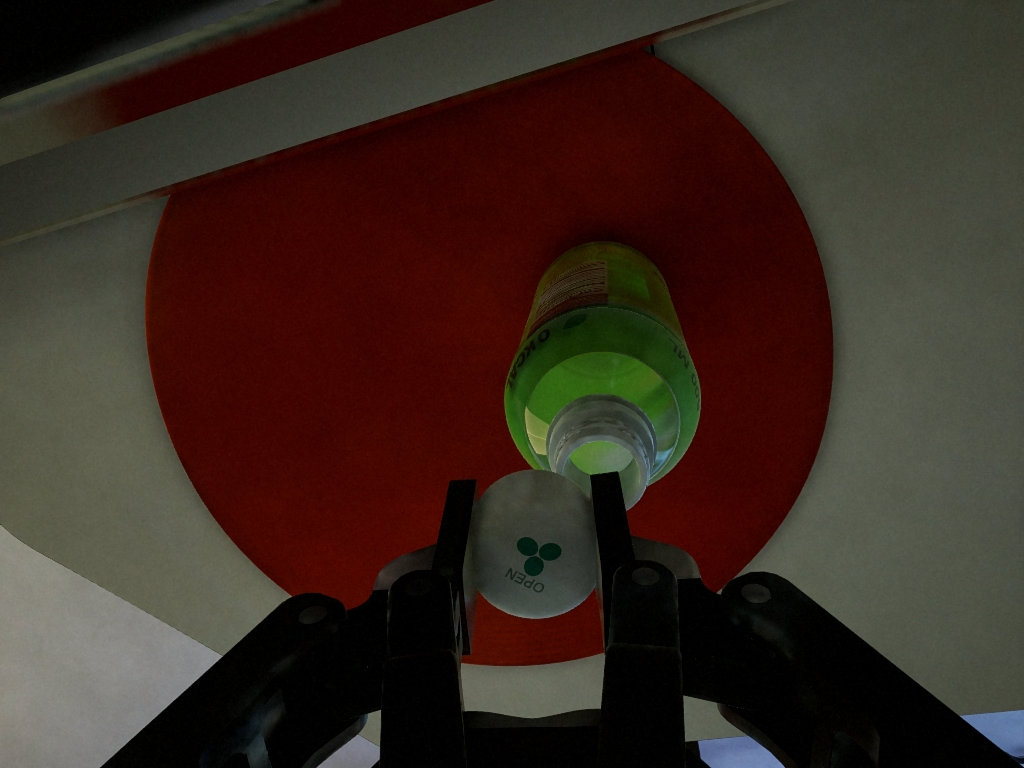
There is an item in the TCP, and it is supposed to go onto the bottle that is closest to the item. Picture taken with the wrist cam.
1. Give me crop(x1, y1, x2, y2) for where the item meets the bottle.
crop(340, 330, 670, 660)
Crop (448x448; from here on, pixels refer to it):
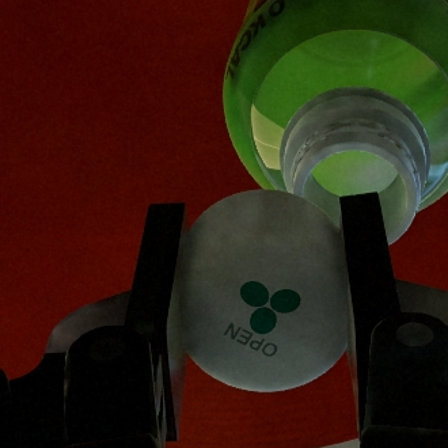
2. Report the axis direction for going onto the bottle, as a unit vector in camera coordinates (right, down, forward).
[0.11, -0.32, 0.94]
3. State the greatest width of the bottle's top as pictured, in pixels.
126
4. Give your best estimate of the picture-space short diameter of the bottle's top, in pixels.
112
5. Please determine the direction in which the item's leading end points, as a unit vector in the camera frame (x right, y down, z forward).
[0.02, -0.31, 0.95]
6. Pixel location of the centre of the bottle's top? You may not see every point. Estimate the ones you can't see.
x=354, y=199
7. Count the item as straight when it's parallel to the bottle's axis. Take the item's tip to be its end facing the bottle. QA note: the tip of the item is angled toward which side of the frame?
Left
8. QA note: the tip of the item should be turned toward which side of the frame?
Right
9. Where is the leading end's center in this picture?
x=264, y=264
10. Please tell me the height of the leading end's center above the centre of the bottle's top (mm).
27.8
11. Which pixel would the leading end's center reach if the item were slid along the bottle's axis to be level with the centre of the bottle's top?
x=275, y=196
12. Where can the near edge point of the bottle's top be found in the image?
x=360, y=141
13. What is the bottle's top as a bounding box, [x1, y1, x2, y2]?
[292, 141, 416, 254]
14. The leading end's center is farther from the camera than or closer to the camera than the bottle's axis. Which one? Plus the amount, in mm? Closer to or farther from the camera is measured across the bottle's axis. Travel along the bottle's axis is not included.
0.9 mm farther
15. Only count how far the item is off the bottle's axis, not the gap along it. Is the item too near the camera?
No
